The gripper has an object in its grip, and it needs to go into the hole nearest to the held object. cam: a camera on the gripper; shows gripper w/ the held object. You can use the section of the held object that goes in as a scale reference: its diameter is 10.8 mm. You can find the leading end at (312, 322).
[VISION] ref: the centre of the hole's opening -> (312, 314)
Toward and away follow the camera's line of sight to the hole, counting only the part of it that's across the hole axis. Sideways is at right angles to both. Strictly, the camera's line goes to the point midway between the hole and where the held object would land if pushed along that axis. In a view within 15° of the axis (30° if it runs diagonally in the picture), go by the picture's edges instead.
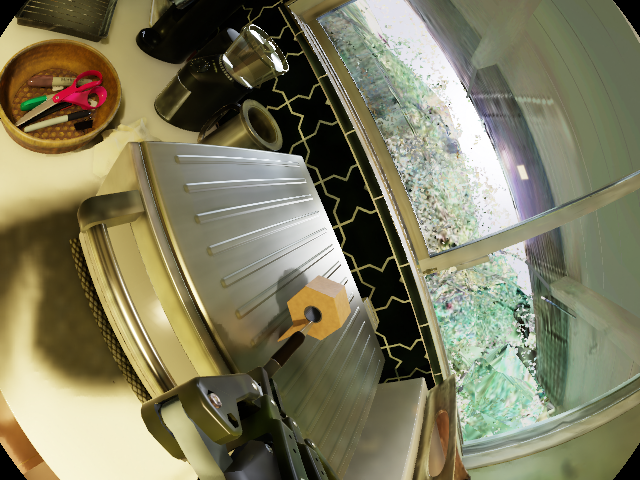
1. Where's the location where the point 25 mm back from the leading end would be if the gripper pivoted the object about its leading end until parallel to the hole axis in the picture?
(298, 337)

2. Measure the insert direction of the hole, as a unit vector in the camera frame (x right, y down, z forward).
[0.38, -0.20, 0.90]

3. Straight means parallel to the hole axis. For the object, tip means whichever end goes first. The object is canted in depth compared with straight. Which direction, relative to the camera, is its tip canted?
Toward the camera

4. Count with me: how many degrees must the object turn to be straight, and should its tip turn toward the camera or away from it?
20 degrees, away from the camera.

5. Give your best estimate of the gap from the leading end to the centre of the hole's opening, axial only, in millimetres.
5

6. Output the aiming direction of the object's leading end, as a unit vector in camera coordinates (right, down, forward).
[0.54, -0.45, 0.71]

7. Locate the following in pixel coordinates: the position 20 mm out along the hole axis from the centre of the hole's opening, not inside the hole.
(302, 325)

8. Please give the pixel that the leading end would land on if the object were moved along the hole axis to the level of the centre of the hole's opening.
(314, 319)

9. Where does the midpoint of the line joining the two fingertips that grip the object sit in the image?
(256, 382)
